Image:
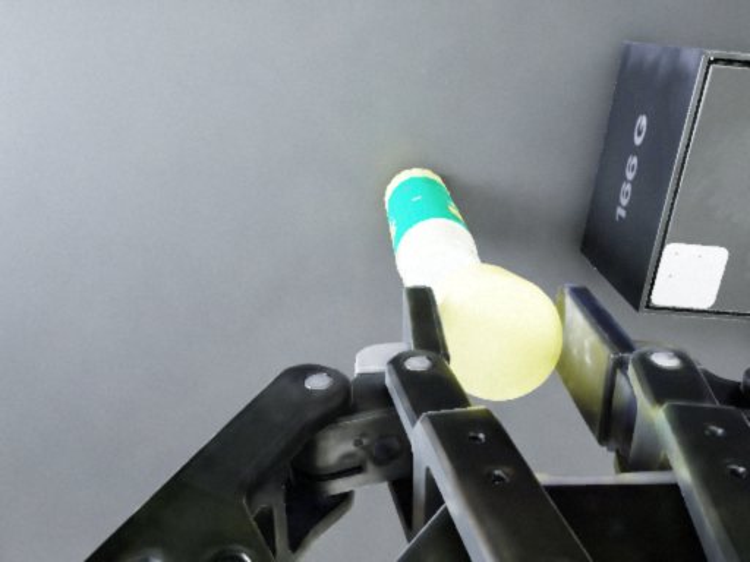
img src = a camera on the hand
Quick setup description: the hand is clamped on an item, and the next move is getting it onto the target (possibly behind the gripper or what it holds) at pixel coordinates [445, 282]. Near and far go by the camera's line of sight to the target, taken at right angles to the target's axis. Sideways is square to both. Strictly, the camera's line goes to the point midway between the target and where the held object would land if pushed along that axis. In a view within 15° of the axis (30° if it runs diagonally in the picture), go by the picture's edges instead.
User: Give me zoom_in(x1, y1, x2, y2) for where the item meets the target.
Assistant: zoom_in(370, 150, 650, 430)
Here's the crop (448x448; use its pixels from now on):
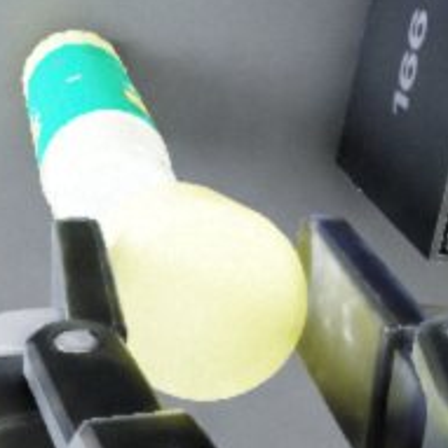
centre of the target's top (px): (119, 211)
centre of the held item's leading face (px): (174, 270)
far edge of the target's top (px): (138, 262)
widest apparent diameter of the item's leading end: 177 px
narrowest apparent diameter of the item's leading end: 172 px
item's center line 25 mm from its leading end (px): (202, 298)
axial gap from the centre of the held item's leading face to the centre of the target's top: 39.1 mm
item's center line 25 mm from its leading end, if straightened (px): (202, 338)
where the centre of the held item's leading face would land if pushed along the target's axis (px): (141, 192)
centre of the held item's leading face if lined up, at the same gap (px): (147, 293)
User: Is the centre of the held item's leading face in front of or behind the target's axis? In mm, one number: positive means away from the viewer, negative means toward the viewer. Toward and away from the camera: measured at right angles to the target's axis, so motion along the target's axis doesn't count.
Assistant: -2.4
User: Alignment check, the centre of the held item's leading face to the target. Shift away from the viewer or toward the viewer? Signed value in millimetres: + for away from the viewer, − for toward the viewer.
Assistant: 2.4
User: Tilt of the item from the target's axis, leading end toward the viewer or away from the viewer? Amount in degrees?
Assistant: away, 14 degrees
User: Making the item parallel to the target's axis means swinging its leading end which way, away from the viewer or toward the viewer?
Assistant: toward
